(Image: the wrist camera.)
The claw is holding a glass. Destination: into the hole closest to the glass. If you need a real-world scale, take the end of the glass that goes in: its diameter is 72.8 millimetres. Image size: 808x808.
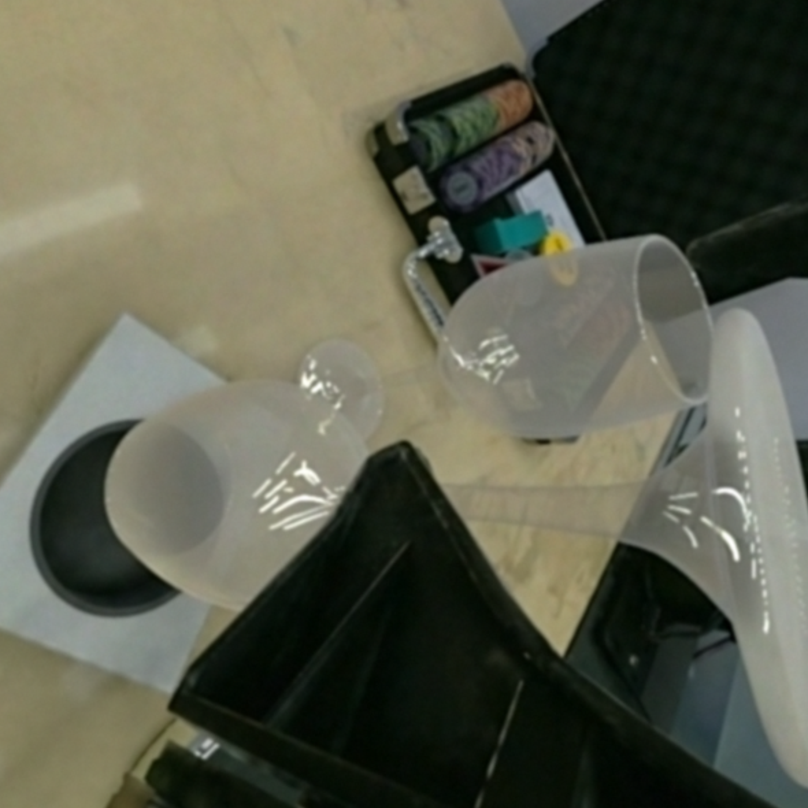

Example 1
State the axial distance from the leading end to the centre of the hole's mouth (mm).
9.3 mm
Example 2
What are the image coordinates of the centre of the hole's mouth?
(135, 513)
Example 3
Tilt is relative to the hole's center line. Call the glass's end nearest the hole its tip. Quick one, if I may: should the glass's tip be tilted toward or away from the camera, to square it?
Away
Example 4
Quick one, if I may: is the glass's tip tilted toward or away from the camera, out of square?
Toward
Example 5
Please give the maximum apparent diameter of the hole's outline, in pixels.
189 px
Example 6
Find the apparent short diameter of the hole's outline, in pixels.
168 px
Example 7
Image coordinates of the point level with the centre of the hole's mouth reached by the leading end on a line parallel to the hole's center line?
(168, 483)
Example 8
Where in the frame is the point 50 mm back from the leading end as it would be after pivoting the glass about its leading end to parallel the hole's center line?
(226, 485)
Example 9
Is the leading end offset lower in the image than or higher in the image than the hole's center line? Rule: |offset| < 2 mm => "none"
higher
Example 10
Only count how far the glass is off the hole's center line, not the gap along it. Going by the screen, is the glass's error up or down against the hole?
The error is up on the screen.
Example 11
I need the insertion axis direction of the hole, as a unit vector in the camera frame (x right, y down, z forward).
[-0.56, 0.19, 0.81]
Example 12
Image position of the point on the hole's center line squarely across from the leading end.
(142, 515)
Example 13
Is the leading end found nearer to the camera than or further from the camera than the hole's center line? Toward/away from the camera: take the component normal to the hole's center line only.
further
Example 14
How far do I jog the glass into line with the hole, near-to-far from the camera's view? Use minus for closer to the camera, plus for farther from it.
-12.0 mm
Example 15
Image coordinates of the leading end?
(175, 483)
